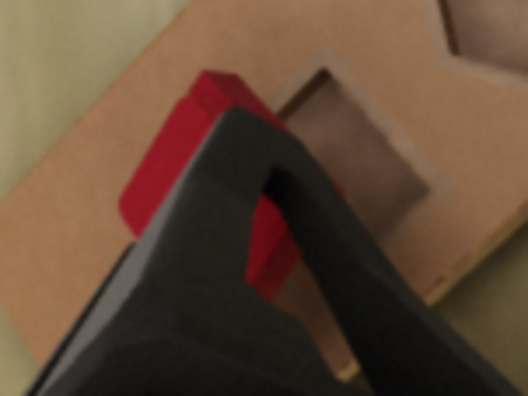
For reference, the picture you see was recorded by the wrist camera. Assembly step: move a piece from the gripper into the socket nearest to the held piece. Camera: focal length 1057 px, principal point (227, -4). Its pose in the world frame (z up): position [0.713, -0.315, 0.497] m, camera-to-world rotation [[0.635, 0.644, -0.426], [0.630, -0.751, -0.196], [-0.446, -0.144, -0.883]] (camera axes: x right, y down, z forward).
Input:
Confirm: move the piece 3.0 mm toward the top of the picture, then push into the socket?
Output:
Not yet. Swing the piece's rear end 16° to the near side, pivoting on its leading end. Roll it 8° clockwise, as seen from its rear end. Then make that move, and push it straight in.
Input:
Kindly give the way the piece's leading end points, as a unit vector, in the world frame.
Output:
[0.21, 0.19, -0.96]
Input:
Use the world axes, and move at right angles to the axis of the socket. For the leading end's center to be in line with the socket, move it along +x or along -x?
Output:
-x
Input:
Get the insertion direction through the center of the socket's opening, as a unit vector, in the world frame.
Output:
[0.00, 0.00, -1.00]
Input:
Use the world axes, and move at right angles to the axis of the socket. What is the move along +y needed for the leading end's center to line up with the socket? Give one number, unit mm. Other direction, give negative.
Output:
2.1
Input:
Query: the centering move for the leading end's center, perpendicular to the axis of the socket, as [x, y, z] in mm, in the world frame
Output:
[-2.2, 2.1, 0.0]
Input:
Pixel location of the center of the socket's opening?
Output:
(318, 180)
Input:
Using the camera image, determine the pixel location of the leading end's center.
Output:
(244, 200)
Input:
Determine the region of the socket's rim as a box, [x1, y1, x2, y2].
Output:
[216, 65, 430, 298]
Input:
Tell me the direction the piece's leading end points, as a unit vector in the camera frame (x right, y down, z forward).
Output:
[0.68, 0.13, 0.72]
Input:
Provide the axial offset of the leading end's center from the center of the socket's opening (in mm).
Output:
35.3 mm
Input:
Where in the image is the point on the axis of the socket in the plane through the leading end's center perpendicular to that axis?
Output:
(243, 182)
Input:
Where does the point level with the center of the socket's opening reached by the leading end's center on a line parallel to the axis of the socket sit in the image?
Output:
(319, 195)
